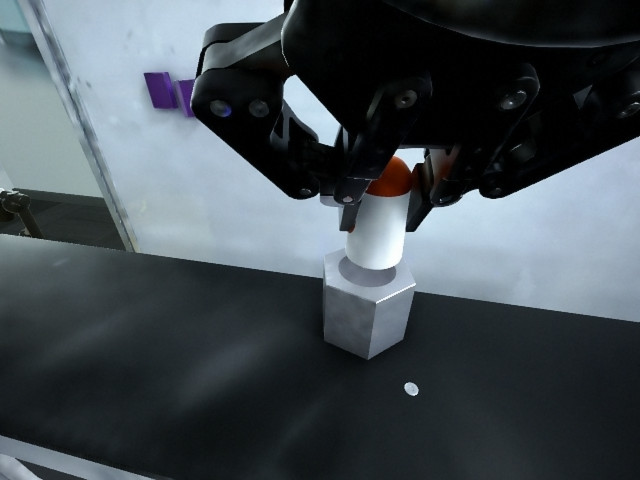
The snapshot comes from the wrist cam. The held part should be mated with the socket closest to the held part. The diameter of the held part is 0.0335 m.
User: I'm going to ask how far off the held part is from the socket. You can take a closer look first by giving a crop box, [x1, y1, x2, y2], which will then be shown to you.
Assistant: [270, 150, 440, 320]
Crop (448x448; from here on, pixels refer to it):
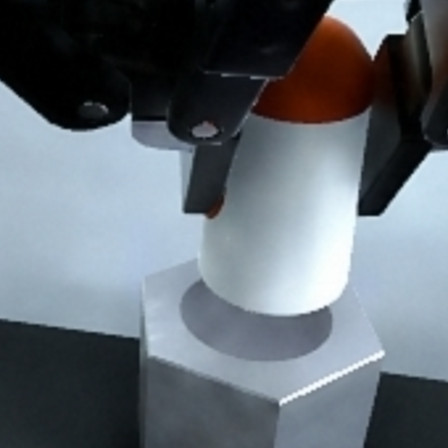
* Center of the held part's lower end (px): (271, 268)
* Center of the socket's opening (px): (255, 311)
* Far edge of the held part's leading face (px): (276, 227)
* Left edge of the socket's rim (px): (180, 301)
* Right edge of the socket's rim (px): (333, 322)
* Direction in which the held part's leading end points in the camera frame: [-0.01, 0.81, 0.59]
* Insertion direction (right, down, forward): [-0.01, 0.85, 0.53]
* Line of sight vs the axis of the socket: 53.5°
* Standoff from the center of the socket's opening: 8.3 mm
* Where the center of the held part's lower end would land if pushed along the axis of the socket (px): (267, 298)
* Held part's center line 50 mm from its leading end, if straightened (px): (298, 55)

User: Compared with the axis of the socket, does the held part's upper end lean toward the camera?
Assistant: Yes

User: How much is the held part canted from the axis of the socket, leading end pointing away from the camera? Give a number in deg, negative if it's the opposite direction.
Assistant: +4.2

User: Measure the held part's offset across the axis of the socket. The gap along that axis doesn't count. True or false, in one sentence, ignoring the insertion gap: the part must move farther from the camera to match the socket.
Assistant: False, it must not move farther from the camera.
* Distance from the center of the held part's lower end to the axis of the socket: 6.3 mm
